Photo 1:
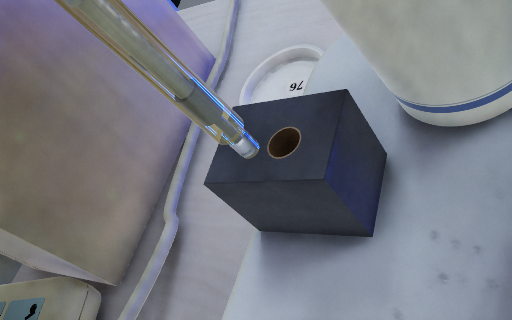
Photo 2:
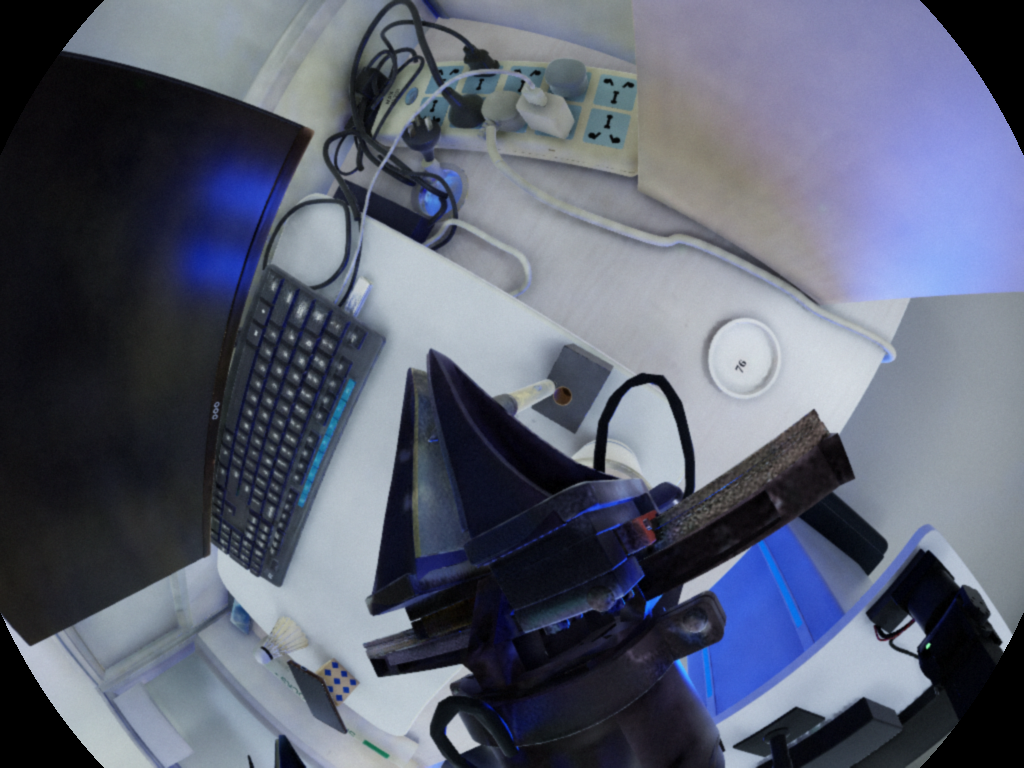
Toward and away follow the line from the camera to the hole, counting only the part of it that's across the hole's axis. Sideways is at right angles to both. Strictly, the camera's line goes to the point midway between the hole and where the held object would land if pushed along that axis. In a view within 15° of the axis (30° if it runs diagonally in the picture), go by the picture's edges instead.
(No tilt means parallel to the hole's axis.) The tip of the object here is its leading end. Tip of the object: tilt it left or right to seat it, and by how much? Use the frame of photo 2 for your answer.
Left by 3°
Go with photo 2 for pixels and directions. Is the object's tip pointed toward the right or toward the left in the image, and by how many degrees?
Toward the right, 3°
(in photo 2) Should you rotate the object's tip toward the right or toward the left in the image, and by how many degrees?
Toward the left, 3°
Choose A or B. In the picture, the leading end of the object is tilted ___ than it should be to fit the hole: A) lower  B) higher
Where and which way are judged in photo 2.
A
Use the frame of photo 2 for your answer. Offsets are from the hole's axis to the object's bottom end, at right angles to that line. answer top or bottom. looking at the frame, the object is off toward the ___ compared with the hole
top
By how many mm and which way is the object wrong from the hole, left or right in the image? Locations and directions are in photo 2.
5.1 mm left
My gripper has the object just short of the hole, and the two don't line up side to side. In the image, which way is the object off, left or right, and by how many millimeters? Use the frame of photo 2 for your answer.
Left, 5.1 mm
